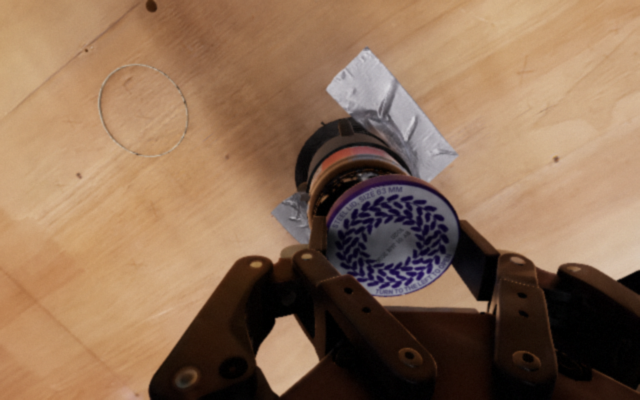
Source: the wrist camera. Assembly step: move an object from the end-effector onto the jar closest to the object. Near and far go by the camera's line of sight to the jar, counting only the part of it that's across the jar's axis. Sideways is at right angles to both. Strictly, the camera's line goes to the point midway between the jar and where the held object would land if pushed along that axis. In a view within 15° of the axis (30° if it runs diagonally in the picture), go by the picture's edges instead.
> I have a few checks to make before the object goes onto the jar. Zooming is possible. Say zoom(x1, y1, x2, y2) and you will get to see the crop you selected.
zoom(300, 120, 540, 360)
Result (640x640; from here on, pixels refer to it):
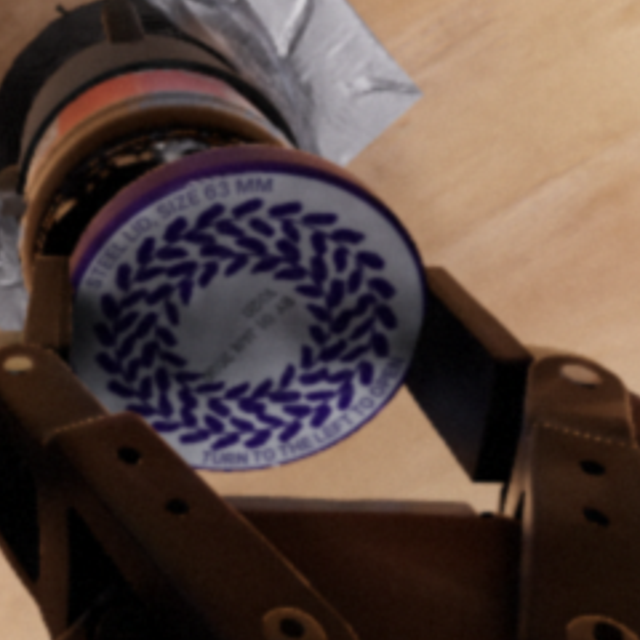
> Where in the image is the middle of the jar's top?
[187, 296]
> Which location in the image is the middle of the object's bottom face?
[234, 304]
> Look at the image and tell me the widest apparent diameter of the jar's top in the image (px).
303
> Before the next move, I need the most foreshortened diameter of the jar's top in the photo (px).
276
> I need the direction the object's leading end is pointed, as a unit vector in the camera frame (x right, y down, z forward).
[0.01, -0.44, 0.90]
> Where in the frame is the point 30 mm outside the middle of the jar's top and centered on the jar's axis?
[210, 367]
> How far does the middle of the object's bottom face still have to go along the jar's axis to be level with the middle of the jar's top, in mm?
5 mm
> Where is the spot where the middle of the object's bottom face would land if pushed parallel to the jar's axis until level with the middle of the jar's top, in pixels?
[229, 293]
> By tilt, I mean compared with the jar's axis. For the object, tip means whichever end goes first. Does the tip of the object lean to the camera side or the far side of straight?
It leans to the camera side, by 9.1°.
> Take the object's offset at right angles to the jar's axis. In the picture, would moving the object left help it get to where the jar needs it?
Yes
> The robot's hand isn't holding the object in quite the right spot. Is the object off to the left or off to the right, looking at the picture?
It's off to the right.
